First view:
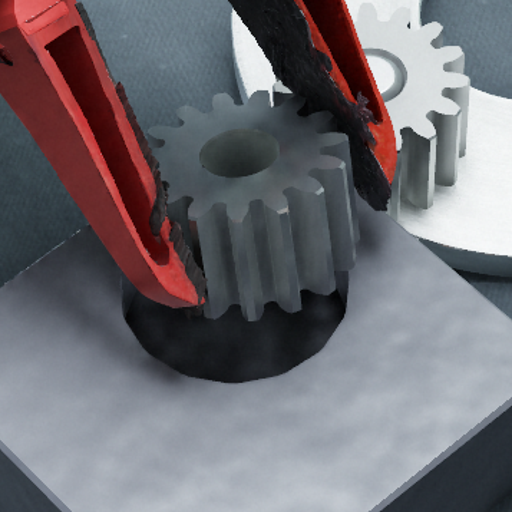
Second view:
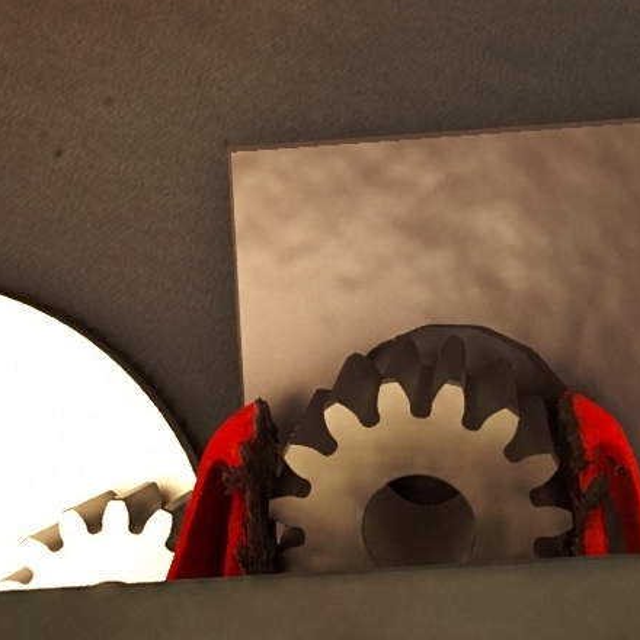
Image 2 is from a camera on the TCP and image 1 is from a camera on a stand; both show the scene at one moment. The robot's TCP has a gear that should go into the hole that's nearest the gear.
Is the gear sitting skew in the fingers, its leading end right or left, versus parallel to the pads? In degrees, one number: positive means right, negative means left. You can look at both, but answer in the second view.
0
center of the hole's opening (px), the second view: (453, 459)
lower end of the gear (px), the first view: (254, 253)
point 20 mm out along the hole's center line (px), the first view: (231, 228)

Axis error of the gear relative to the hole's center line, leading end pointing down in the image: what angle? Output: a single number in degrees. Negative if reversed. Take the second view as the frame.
-16

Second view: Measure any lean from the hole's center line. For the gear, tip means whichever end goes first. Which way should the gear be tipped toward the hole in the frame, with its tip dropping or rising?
dropping
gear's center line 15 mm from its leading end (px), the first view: (245, 194)

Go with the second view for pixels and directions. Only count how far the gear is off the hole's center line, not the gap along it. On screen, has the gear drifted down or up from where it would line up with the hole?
Up

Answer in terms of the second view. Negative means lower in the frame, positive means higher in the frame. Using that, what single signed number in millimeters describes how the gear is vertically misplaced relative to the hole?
+0.8 mm
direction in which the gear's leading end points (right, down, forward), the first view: [0.16, 0.77, 0.62]
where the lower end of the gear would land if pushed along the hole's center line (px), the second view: (424, 455)
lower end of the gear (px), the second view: (427, 459)
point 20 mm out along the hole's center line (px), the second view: (462, 473)
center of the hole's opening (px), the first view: (234, 286)
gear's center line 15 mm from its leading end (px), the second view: (422, 497)
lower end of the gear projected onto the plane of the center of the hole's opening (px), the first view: (255, 276)

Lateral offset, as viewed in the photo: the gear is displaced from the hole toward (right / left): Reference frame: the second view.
Left

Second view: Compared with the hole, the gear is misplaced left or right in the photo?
Left

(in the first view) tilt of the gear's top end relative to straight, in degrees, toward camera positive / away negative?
-16°
